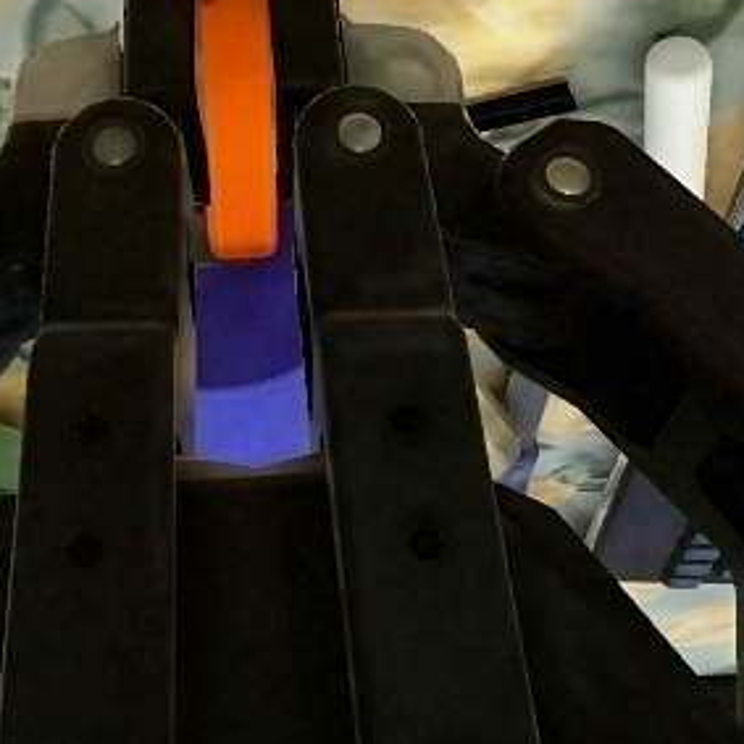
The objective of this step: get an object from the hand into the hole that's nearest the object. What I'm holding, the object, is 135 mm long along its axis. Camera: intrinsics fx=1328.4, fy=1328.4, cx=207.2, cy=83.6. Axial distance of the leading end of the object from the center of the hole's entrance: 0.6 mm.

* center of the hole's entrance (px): (214, 238)
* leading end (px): (243, 245)
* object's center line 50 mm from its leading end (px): (234, 55)
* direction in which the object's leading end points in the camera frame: [0.05, 0.61, 0.79]
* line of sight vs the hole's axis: 31°
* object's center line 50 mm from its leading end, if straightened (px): (234, 55)
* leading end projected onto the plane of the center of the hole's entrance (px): (243, 247)
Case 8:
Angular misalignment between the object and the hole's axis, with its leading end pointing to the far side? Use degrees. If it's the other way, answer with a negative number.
0
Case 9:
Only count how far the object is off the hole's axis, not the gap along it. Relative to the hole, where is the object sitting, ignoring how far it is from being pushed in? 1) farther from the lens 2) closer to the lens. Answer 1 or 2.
2
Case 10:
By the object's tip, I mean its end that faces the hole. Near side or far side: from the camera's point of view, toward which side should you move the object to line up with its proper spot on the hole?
Far side
